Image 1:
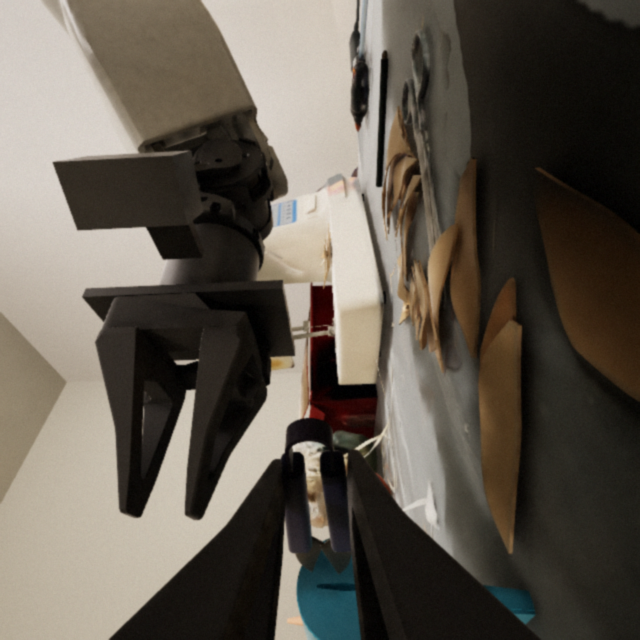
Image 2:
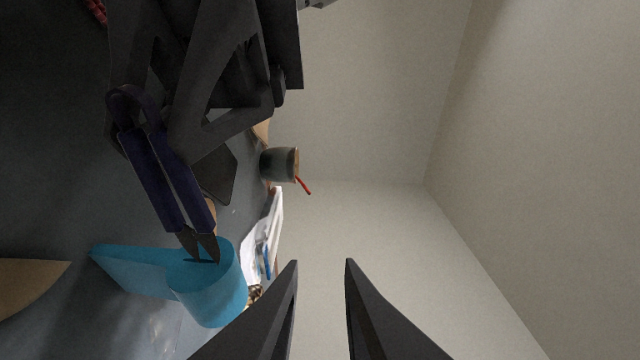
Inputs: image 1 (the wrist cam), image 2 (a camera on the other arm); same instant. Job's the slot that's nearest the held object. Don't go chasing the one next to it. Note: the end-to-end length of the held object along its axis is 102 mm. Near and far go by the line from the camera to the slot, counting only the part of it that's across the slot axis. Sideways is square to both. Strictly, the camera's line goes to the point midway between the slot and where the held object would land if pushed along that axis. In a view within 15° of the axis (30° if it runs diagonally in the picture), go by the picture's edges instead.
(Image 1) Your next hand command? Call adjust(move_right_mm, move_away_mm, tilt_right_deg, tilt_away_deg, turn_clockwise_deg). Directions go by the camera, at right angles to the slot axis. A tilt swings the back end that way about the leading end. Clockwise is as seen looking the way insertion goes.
adjust(7.5, -4.4, 0, 0, 0)
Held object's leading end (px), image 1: (325, 573)
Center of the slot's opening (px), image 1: (344, 586)
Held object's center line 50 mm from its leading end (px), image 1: (319, 521)
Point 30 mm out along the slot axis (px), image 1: (343, 559)
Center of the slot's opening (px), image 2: (201, 260)
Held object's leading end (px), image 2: (209, 264)
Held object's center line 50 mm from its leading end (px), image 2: (179, 203)
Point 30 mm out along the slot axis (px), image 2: (184, 229)
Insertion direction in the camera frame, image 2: [-0.01, 0.79, 0.61]
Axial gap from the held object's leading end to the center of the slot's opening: 0.003 m
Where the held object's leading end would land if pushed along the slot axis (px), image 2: (210, 267)
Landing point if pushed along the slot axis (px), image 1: (325, 576)
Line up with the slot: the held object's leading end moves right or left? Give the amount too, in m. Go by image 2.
Left, 0.003 m
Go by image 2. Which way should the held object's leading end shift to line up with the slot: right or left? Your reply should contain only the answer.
Left
